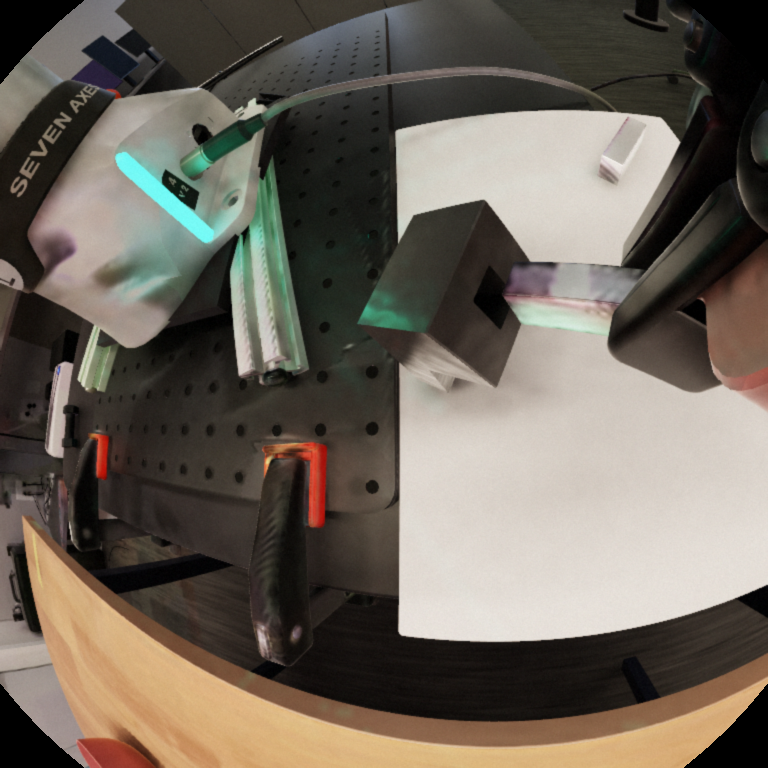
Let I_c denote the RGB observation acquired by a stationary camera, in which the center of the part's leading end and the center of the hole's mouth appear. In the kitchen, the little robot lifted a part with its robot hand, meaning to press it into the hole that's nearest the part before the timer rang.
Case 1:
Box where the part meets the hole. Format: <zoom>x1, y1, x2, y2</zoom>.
<zoom>440, 160, 680, 400</zoom>
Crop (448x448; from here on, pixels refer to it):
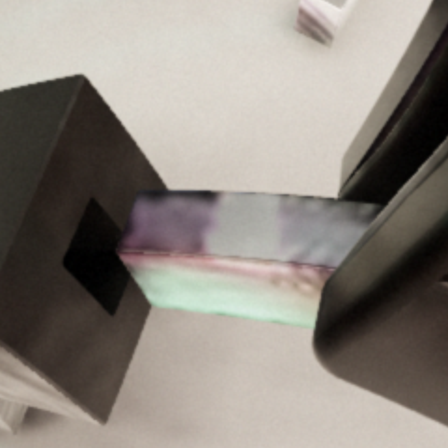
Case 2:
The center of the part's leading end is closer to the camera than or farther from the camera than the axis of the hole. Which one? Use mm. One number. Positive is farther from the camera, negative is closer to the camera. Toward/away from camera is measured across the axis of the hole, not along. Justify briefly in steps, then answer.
Leading end at (144, 248), hole at (103, 257)
Gap along the axis ≈ 8.6 mm
Pushed straight in, it lands at (86, 246)
Its miss has a component of 17.2 px closer to the camera
Scale that way ≈ 4.64 px/mm
Offset = 17.2 / 4.64 = 3.7 mm
Answer: -3.7
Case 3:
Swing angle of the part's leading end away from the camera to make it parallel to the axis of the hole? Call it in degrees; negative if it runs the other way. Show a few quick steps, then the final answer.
If it were straight, the part would be seen about 58° from end-on
It's seen about 64° from end-on
Its back end leans 64 - 58 = 6° farther from the camera, so its leading end points closer to the camera
Answer: +6
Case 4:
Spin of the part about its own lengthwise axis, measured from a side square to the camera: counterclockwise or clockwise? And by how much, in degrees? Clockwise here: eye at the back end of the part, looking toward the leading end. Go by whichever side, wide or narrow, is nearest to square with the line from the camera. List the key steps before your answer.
Across its leading end, its midline runs from (133, 282) to (154, 217)
Square to the camera, that would run from (142, 288) to (145, 209)
So it's rolled about 33° clockwise
Answer: 33° clockwise
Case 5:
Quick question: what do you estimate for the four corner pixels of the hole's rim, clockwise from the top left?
(90, 193), (138, 252), (114, 319), (61, 264)
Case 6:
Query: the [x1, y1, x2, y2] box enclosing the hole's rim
[61, 193, 138, 319]
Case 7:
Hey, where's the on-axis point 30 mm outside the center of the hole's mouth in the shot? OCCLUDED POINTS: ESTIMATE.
(328, 278)
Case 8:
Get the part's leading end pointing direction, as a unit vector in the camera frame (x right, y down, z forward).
[-0.66, -0.20, 0.72]
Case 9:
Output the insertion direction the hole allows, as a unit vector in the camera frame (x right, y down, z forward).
[-0.58, -0.21, 0.79]
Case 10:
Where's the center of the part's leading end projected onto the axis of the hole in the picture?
(160, 261)
